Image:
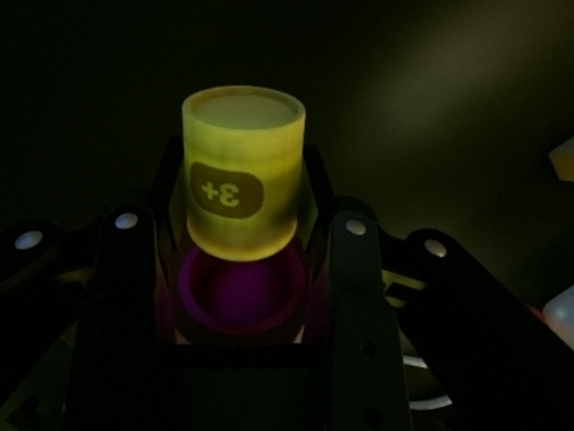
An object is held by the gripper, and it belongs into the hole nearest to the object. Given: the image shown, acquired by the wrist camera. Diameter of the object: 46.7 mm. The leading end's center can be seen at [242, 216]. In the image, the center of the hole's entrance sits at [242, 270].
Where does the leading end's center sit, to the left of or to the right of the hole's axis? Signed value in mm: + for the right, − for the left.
0
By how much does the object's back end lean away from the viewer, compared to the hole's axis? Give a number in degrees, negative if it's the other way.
-2.5
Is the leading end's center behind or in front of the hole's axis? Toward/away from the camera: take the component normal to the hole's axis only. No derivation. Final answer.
Behind
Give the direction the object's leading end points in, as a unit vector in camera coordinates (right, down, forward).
[-0.05, 0.77, 0.63]
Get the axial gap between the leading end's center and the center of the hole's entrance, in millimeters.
28
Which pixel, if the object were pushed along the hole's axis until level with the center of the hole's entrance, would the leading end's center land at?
[242, 258]
